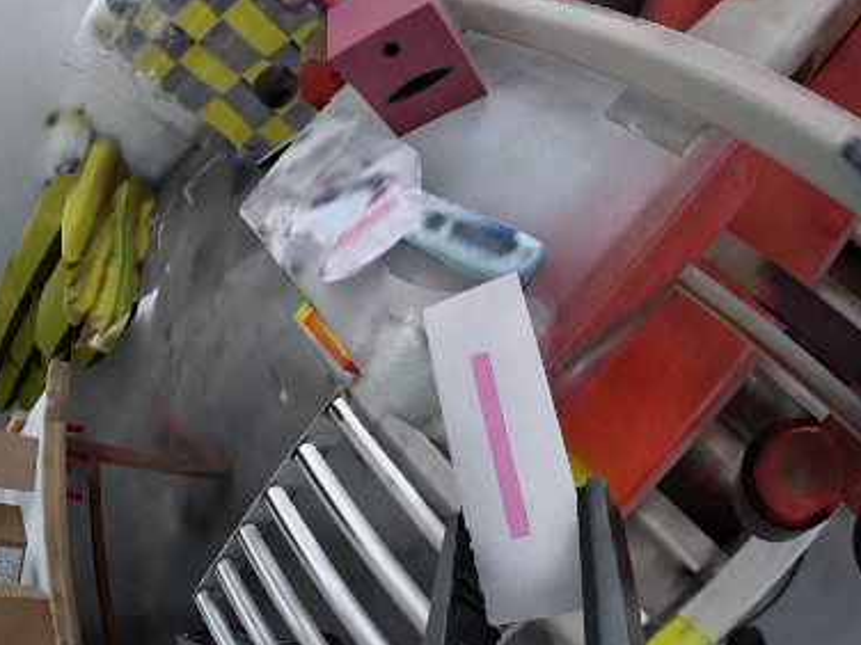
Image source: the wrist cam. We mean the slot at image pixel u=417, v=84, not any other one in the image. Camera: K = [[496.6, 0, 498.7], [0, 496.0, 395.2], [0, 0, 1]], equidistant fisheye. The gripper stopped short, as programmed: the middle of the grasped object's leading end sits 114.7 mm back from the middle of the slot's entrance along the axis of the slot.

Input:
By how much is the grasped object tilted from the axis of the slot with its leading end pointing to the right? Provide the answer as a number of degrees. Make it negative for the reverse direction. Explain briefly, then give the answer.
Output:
Leading end at (467, 290)
50 mm back along its center line: (507, 462)
If it were straight, that would be at (510, 461)
The difference has a component of 2.5 px to the left
At about 4.0 px/mm, that's 2.5 / 4.0 = 0.6 mm
Its tail end leans asin(0.6 / 50) = 1° that way, so its leading end points to the right
So: 1
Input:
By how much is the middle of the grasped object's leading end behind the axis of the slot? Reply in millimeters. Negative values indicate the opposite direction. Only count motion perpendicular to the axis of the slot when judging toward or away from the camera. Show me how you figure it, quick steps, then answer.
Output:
Leading end at (467, 290), slot at (417, 84)
Gap along the axis ≈ 114.7 mm
Pushed straight in, it lands at (413, 68)
Its miss has a component of 16.7 px toward the viewer
Scale that way ≈ 1.82 px/mm
Offset = 16.7 / 1.82 = 9.2 mm
So: -9.2
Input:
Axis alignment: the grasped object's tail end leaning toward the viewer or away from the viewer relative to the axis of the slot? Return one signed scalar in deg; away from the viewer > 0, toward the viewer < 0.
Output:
1
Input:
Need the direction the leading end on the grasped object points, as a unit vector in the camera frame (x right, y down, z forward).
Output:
[-0.22, -0.93, 0.29]
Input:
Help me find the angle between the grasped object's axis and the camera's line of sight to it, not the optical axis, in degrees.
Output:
61 deg
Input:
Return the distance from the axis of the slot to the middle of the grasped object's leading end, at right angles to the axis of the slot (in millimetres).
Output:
9.2 mm
